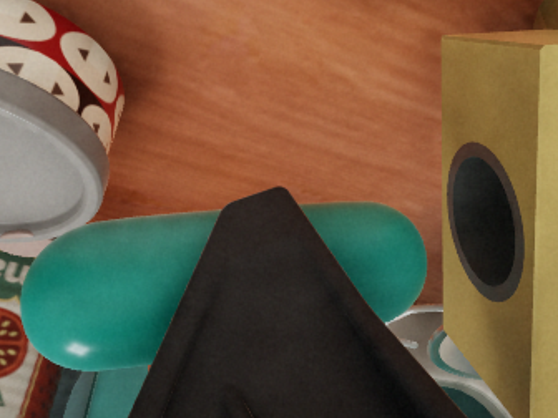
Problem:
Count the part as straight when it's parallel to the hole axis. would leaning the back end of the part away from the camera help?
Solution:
yes
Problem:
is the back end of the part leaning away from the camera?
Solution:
no
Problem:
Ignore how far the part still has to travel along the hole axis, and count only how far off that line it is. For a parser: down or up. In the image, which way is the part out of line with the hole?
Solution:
down
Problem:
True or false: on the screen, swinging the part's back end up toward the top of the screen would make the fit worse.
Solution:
True
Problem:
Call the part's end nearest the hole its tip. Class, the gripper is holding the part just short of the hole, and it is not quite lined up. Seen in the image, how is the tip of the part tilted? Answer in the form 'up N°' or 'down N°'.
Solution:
down 2.5°
